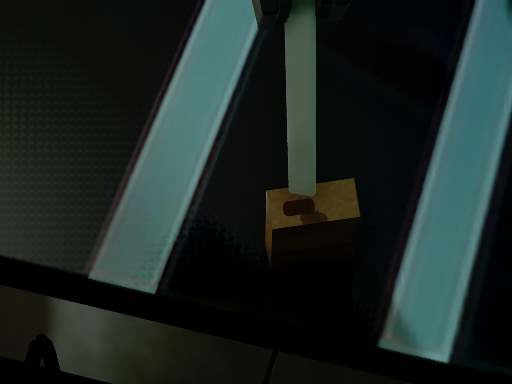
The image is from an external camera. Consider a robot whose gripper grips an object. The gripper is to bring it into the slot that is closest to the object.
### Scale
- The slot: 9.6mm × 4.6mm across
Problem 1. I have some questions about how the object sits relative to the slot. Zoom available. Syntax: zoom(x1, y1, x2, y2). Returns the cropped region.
zoom(260, 110, 370, 220)
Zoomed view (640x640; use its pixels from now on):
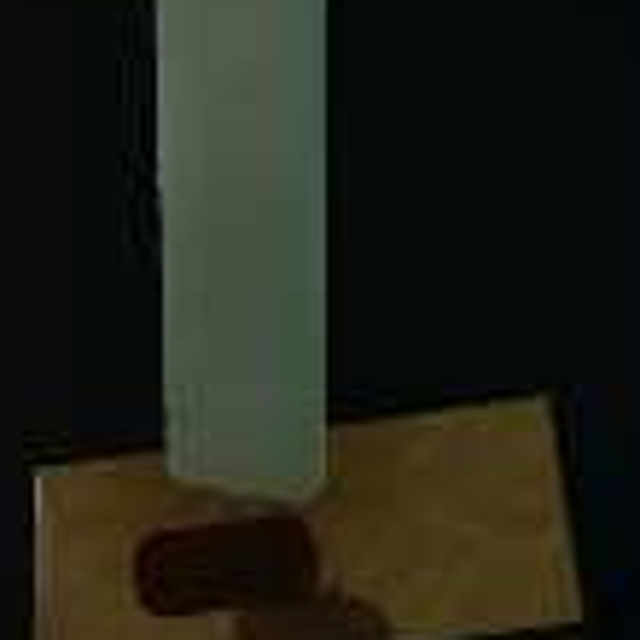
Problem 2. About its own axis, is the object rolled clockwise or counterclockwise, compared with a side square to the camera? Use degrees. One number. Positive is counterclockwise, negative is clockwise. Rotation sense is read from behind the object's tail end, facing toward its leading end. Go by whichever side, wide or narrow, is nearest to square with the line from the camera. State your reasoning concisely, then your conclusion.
Across its leading end, its midline runs from (168, 455) to (323, 481)
Square to the camera, that would run from (166, 469) to (324, 467)
So it's rolled about 12° clockwise
=> -12
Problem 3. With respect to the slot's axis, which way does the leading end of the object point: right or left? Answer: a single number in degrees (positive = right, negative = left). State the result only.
3
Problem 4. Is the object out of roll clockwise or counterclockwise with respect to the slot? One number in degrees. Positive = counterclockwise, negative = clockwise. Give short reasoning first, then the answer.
Across its leading end, its midline runs from (168, 455) to (323, 481)
Matched to the slot, that would run from (167, 479) to (323, 457)
So it's rolled about 20° clockwise
=> -20
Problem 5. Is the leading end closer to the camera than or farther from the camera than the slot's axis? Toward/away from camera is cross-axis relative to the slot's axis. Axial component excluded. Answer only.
Farther
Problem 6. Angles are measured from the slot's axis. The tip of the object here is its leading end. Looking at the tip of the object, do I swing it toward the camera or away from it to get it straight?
Away
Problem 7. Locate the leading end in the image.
(245, 468)
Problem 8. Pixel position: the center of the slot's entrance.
(225, 566)
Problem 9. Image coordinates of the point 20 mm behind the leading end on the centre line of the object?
(243, 259)
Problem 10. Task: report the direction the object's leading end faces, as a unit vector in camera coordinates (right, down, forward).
[0.03, 0.51, 0.86]
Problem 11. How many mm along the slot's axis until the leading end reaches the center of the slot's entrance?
Hard to tell from nearly end-on: roughly 0 to 48 mm. A look from the side would settle it.
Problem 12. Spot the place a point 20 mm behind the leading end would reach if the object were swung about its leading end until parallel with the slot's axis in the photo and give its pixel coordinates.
(256, 359)
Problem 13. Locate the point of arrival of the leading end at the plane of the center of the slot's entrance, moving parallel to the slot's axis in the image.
(244, 485)
